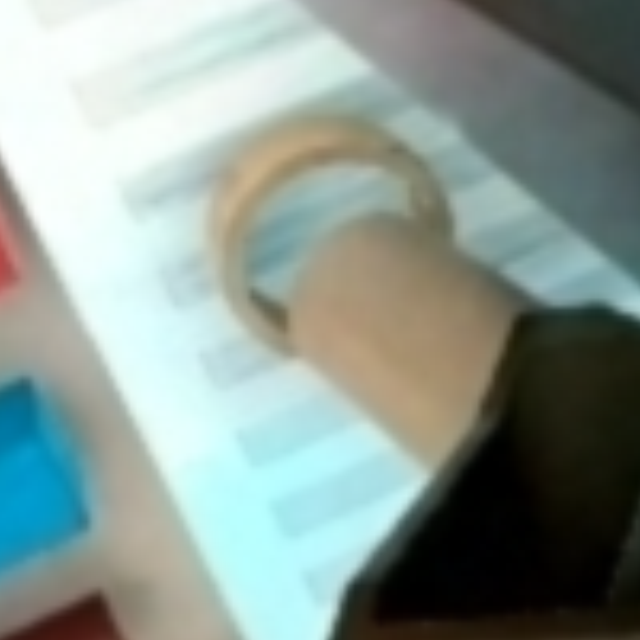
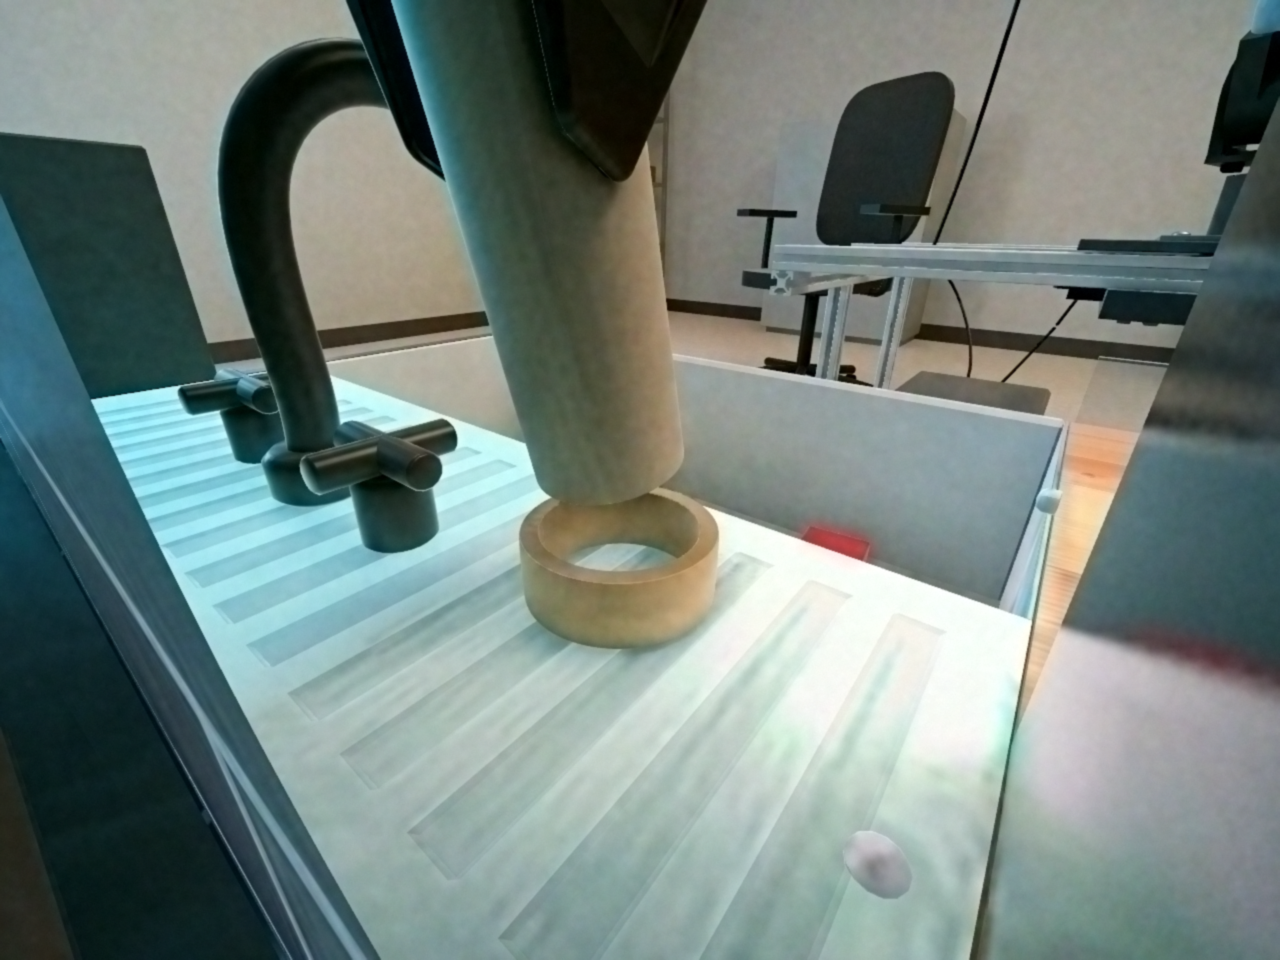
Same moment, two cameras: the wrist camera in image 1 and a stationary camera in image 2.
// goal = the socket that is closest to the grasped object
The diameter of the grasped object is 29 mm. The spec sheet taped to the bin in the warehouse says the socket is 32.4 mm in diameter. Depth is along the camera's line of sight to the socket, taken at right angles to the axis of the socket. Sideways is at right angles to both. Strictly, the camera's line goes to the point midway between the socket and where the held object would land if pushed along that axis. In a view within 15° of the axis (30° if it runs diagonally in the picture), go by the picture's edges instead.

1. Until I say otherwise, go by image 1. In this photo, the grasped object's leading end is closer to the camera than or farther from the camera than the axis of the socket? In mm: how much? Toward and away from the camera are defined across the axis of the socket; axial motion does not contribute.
Farther, 1.9 mm
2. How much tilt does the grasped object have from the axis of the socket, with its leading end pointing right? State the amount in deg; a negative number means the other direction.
-11.8
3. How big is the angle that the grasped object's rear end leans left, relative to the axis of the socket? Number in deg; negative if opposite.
-11.8
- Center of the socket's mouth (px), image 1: (341, 256)
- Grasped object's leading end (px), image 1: (370, 297)
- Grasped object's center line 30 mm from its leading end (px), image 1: (465, 370)
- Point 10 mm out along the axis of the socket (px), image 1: (356, 280)
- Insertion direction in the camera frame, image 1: [-0.32, -0.41, 0.85]
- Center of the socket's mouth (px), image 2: (619, 524)
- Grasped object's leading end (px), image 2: (610, 461)
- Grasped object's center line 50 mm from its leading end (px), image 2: (548, 169)
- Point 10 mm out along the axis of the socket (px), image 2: (619, 480)
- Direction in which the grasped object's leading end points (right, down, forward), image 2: [0.15, 0.83, 0.54]
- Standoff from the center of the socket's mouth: 13.8 mm
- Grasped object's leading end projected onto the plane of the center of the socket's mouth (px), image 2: (610, 523)
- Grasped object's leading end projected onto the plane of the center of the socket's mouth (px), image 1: (348, 263)
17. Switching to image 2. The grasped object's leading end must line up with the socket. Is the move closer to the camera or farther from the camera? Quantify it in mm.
Closer, 0.6 mm
